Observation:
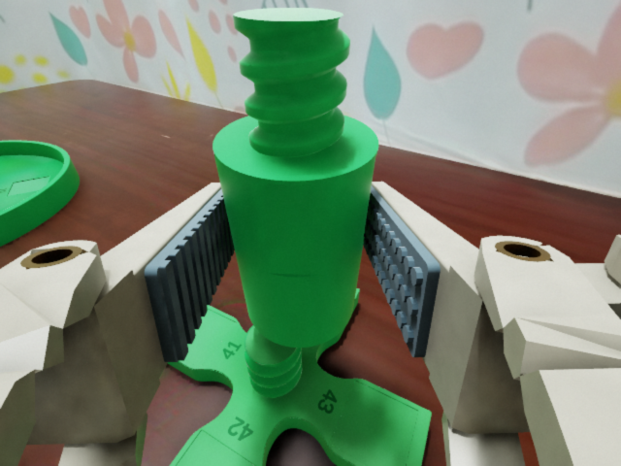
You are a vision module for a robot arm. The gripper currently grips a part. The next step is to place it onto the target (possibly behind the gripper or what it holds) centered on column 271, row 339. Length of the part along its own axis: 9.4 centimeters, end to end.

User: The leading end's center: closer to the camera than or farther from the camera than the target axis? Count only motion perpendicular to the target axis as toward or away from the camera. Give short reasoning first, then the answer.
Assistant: Leading end at (300, 298), target at (271, 339)
Gap along the axis ≈ 14.1 mm
Pushed straight on, it lands at (301, 320)
Its miss has a component of 15.5 px farther from the camera
Scale that way ≈ 2.06 px/mm
Offset = 15.5 / 2.06 = 7.5 mm
=> farther

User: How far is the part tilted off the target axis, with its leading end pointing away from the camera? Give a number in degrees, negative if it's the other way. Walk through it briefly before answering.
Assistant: Leading end at (300, 298)
50 mm back along its center line: (297, 193)
If it were straight, that would be at (298, 188)
The difference has a component of 4.9 px closer to the camera
At about 1.71 px/mm, that's 4.9 / 1.71 = 2.9 mm
Its upper end leans asin(2.9 / 50) = 3° that way, so its leading end points farther from the camera
=> 3
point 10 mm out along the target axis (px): (269, 323)
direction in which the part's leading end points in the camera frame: [0.00, 0.76, 0.66]
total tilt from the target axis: 3°
